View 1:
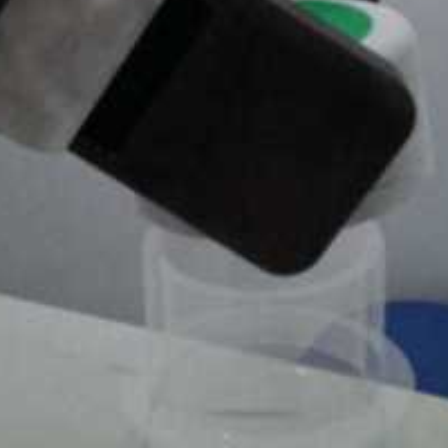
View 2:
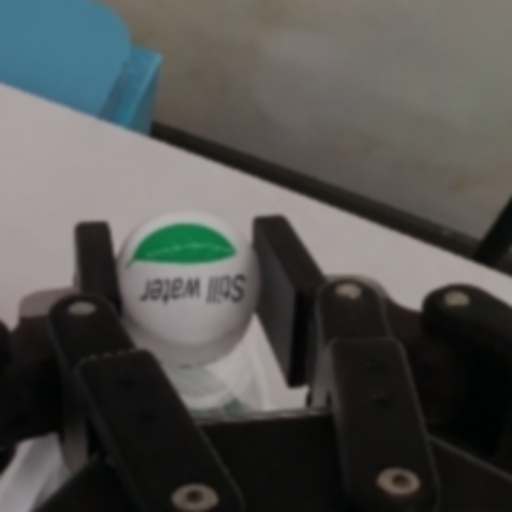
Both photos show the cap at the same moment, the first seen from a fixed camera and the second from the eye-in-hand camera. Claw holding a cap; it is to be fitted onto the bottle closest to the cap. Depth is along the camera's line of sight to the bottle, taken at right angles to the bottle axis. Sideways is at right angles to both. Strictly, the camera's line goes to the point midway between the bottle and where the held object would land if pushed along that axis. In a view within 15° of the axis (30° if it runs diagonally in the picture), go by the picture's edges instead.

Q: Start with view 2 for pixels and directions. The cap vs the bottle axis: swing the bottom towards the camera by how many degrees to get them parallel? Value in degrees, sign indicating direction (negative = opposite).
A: 6.0

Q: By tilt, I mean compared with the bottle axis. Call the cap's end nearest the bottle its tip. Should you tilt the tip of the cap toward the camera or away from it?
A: toward
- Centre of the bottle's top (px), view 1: [263, 239]
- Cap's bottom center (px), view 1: [281, 178]
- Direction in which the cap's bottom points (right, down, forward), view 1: [0.12, 0.95, 0.29]
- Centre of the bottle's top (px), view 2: [205, 316]
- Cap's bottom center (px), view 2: [181, 300]
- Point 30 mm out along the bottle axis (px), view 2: [229, 251]
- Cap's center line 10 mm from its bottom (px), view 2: [186, 284]
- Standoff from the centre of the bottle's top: 4.2 mm
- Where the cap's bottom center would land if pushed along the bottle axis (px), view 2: [178, 309]
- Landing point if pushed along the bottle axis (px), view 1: [281, 213]
